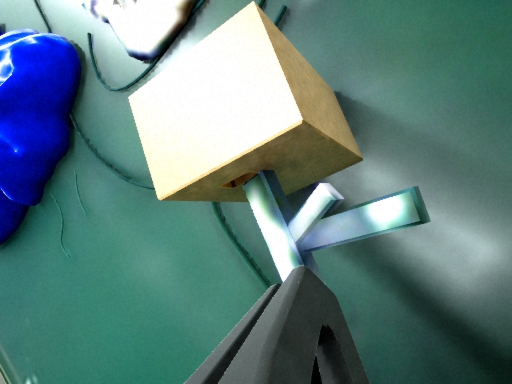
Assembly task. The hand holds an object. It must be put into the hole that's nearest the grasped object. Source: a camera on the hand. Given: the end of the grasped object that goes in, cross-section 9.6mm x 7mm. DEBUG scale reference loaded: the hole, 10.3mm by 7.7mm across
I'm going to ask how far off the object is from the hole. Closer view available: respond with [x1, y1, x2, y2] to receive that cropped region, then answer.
[170, 150, 330, 310]
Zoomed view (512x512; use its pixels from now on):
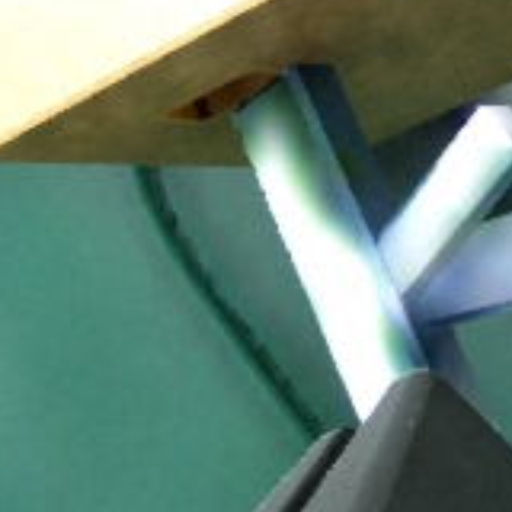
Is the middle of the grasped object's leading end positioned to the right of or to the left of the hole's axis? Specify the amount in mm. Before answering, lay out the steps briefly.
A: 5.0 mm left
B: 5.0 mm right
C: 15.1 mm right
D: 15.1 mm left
Leading end at (280, 85), hole at (226, 97)
Gap along the axis ≈ 0.7 mm
Pushed straight in, it lands at (277, 79)
Its miss has a component of 54.1 px to the right
Scale that way ≈ 10.77 px/mm
Offset = 54.1 / 10.77 = 5.0 mm
=> B
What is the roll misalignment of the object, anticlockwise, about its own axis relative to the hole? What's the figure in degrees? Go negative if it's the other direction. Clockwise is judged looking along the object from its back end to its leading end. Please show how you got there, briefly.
Across its leading end, its midline runs from (248, 107) to (313, 63)
Matched to the hole, that would run from (241, 106) to (320, 64)
So it's rolled about 14° anticlockwise
=> 14
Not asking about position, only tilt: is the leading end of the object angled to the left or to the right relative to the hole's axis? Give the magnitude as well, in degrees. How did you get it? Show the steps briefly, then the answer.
Leading end at (280, 85)
20 mm back along its center line: (358, 288)
If it were straight, that would be at (355, 290)
The difference has a component of 3.4 px to the right
At about 11.29 px/mm, that's 3.4 / 11.29 = 0.3 mm
Its back end leans asin(0.3 / 20) = 1° that way, so its leading end points to the left
=> 1° left
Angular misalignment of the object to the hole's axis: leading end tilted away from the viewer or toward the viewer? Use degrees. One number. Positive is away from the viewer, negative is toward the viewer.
2
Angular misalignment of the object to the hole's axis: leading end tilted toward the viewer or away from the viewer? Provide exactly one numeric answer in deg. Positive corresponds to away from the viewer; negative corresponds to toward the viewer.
2
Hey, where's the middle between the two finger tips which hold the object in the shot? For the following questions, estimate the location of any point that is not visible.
(425, 450)
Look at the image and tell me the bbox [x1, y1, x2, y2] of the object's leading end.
[222, 62, 337, 108]
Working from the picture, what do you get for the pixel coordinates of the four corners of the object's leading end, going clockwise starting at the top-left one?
(222, 108), (288, 62), (337, 63), (272, 106)
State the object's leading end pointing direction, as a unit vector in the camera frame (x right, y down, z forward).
[-0.34, -0.91, 0.25]
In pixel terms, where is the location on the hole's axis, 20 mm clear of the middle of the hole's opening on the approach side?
(299, 302)
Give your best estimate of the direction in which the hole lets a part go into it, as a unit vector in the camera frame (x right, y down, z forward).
[-0.33, -0.92, 0.21]
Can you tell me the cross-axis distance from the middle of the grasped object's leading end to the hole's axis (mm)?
5.0
